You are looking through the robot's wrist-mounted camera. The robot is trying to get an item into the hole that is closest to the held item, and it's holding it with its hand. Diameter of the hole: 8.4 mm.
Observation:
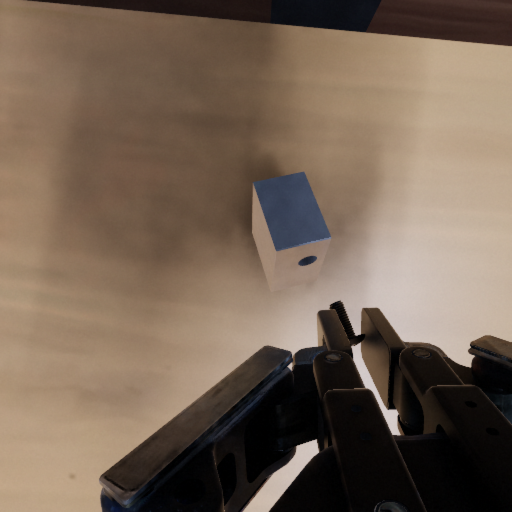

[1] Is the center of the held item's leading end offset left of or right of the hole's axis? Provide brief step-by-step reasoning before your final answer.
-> Leading end at [335, 302], hole at [307, 260]
Gap along the axis ≈ 20.8 mm
Pushed straight in, it lands at [318, 259]
Its miss has a component of 10.6 px right
Scale that way ≈ 2.35 px/mm
Offset = 10.6 / 2.35 = 4.5 mm
Answer: Right
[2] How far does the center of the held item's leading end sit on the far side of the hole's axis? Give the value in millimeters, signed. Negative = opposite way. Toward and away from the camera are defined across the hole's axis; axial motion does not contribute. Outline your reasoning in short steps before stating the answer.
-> Leading end at [335, 302], hole at [307, 260]
Gap along the axis ≈ 20.8 mm
Pushed straight in, it lands at [318, 259]
Its miss has a component of 1.9 px away from the camera
Scale that way ≈ 0.93 px/mm
Offset = 1.9 / 0.93 = 2.0 mm
Answer: 2.0
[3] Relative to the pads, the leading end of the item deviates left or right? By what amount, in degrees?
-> 15 degrees left
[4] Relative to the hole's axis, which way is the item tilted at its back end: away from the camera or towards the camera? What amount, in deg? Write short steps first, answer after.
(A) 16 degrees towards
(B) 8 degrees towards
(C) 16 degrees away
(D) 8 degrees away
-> If it were straight, the item would be seen about 73° from end-on
It's seen about 81° from end-on
Its back end leans 81 - 73 = 8° away from the camera, so its leading end points towards the camera
Answer: D
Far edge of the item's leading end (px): [335, 303]
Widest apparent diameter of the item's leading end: 15 px
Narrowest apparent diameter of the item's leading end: 2 px
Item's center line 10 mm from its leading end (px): [343, 326]
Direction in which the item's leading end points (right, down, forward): [-0.30, -0.90, 0.31]
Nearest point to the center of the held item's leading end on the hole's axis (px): [323, 304]
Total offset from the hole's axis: 5.0 mm
